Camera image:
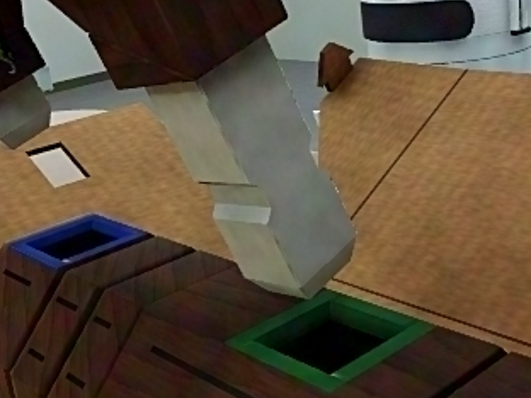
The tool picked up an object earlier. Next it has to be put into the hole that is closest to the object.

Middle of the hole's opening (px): (329, 334)
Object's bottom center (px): (310, 276)
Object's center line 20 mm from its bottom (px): (248, 152)
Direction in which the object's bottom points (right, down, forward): [0.41, 0.84, 0.35]
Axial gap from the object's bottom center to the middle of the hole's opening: 8 mm
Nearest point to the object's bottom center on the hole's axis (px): (323, 280)
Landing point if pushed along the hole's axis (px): (316, 329)
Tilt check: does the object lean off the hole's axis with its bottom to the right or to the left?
Right
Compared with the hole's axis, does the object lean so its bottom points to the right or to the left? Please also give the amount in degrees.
17° right
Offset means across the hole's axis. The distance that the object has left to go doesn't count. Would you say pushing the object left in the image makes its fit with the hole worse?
Yes
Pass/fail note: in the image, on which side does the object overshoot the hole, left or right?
Left
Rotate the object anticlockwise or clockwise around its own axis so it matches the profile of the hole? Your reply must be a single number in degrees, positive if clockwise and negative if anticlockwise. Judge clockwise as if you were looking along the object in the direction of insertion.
0
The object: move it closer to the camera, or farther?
Closer
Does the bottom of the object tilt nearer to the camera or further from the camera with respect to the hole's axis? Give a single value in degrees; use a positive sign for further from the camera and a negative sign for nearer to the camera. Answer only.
5
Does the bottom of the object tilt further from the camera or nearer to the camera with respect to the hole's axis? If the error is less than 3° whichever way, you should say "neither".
Further
